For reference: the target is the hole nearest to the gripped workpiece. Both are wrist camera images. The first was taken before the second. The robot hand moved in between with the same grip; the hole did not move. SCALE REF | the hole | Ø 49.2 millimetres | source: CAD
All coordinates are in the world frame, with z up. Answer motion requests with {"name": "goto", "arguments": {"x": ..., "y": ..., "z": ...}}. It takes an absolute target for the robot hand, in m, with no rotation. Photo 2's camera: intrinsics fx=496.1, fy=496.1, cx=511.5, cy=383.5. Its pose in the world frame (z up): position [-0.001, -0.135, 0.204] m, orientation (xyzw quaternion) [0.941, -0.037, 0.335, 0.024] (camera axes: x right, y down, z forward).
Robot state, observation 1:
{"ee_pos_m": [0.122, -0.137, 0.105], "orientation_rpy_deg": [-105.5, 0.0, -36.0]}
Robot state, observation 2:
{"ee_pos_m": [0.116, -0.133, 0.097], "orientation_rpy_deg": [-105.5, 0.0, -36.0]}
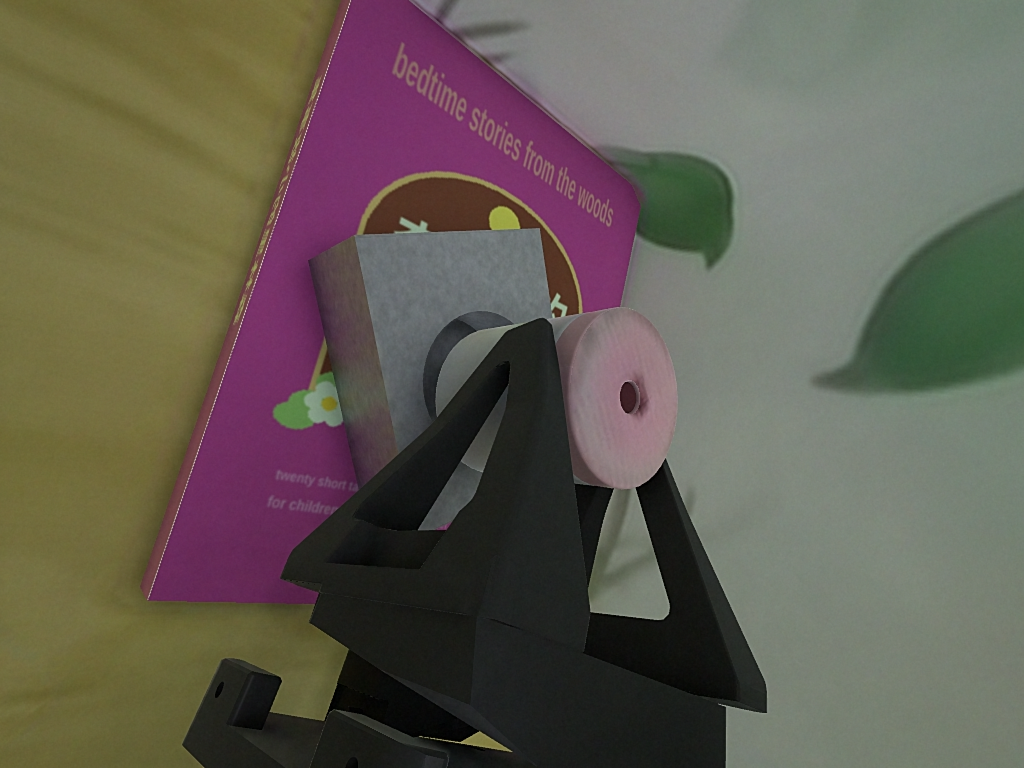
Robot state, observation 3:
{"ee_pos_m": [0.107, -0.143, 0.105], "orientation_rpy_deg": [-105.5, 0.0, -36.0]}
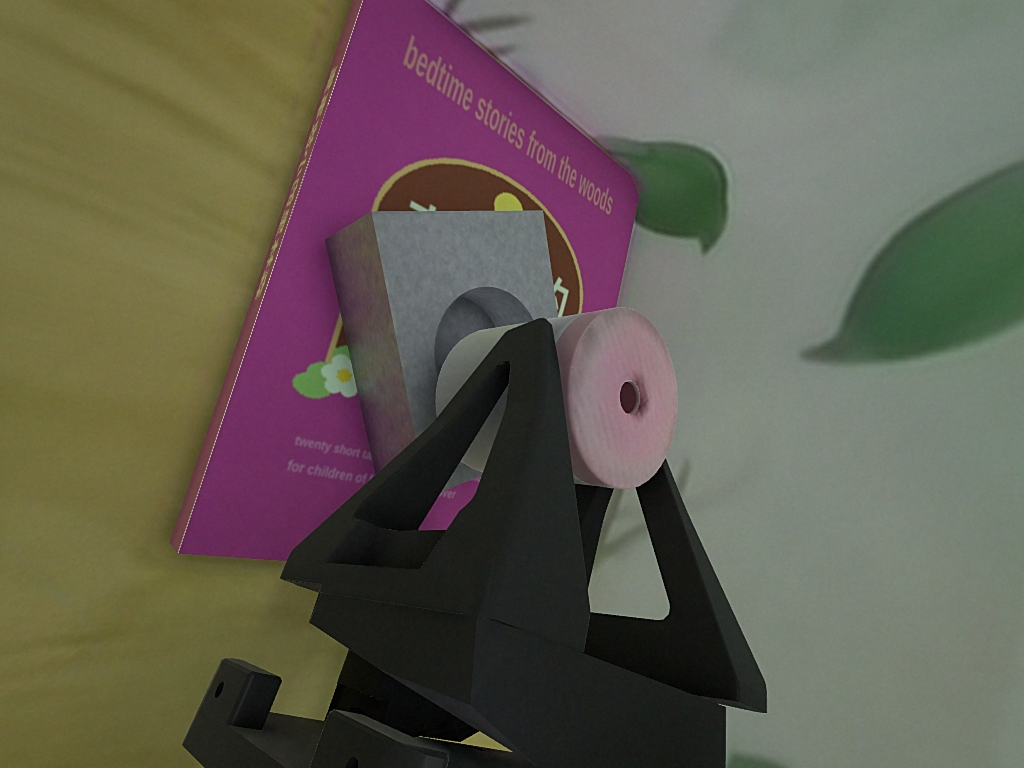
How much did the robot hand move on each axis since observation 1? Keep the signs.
[-0.015, -0.006, 0.000]
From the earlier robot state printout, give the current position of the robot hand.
[0.107, -0.143, 0.105]
